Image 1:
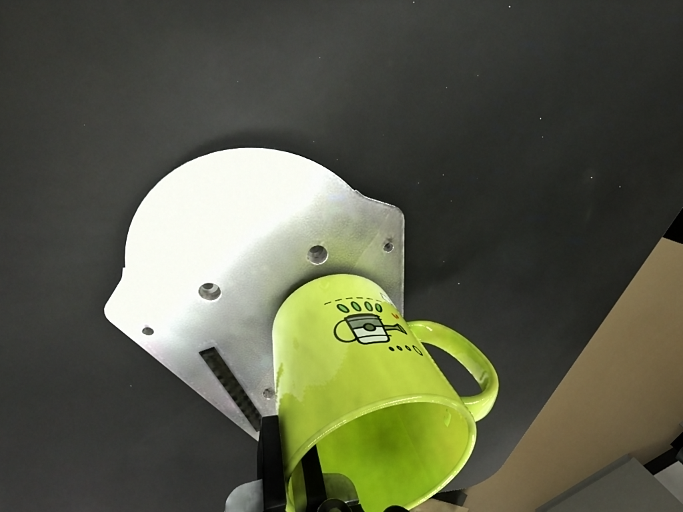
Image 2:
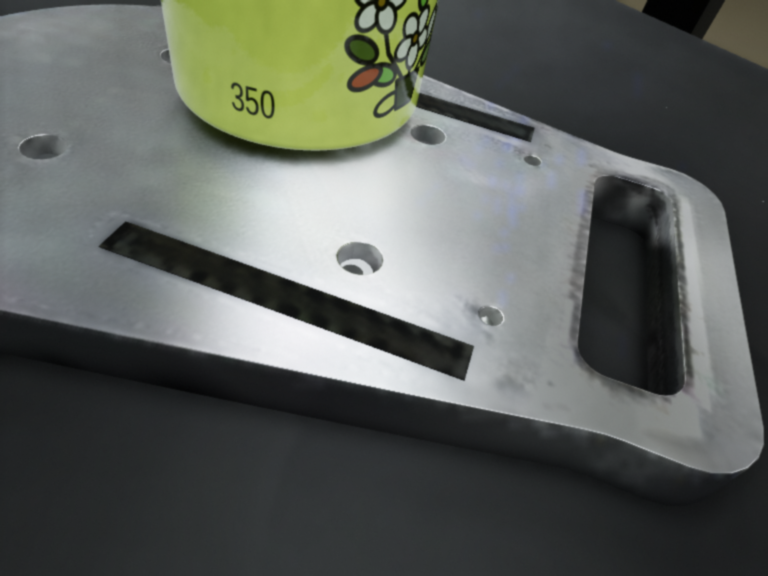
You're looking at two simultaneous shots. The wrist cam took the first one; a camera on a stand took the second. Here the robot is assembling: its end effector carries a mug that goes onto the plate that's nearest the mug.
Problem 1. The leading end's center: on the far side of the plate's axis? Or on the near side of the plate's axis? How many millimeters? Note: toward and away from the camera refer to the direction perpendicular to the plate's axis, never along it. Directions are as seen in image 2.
32.6 mm to the far side
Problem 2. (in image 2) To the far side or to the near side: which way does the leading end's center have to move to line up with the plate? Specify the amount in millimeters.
32.6 mm to the near side
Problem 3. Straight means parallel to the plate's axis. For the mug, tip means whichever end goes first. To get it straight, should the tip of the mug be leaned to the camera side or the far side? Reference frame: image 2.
Lean it 2° to the far side.
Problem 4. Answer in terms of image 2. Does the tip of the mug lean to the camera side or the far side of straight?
It leans to the camera side, by 2°.
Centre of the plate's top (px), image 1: (299, 348)
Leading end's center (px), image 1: (334, 325)
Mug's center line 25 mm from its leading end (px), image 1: (343, 350)
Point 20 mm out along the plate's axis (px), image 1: (302, 369)
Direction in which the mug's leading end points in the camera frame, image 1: [-0.24, -0.43, 0.87]
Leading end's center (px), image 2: (300, 87)
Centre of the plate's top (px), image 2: (302, 156)
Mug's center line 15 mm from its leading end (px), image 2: (301, 45)
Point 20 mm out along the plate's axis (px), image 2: (304, 99)
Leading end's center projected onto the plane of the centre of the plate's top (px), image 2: (300, 102)
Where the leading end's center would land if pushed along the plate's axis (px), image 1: (332, 320)
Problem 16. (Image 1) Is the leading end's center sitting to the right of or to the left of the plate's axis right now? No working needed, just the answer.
Right
